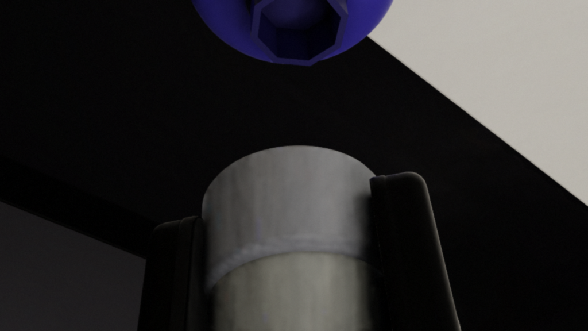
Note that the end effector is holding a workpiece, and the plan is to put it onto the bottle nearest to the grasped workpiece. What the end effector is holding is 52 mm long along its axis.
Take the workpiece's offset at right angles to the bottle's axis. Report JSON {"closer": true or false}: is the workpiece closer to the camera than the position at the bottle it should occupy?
{"closer": true}

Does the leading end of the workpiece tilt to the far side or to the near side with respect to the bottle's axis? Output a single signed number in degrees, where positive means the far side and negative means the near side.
-3

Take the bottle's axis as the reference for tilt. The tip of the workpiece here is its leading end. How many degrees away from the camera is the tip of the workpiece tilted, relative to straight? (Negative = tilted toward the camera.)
-3°

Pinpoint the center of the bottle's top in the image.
(298, 26)

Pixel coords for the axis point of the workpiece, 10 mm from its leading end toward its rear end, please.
(297, 267)

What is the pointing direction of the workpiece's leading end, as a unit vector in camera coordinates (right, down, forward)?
[-0.05, -0.75, 0.66]

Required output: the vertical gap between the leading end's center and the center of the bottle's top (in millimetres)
51.6

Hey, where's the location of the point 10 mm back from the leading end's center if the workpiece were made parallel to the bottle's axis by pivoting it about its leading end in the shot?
(297, 265)

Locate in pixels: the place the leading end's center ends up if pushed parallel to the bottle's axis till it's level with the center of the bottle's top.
(281, 0)
